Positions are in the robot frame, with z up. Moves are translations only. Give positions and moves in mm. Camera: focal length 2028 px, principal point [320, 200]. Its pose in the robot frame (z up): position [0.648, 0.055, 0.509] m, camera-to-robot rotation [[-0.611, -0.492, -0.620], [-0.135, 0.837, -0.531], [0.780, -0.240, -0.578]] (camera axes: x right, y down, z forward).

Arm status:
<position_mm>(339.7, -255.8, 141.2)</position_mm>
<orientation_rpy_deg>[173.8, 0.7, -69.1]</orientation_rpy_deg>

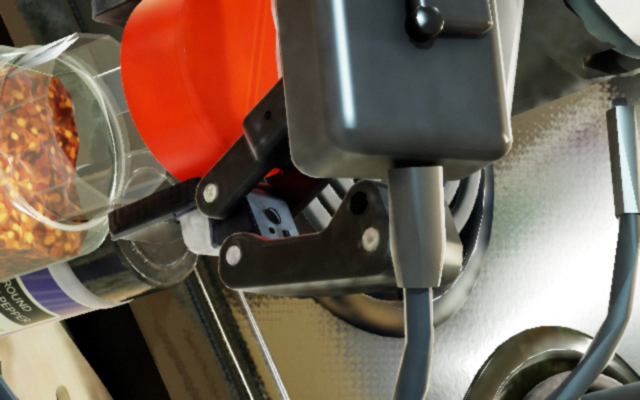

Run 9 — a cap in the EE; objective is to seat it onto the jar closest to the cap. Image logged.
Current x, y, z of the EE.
(339.7, -255.8, 141.2)

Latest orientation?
[173.8, 0.7, -69.1]
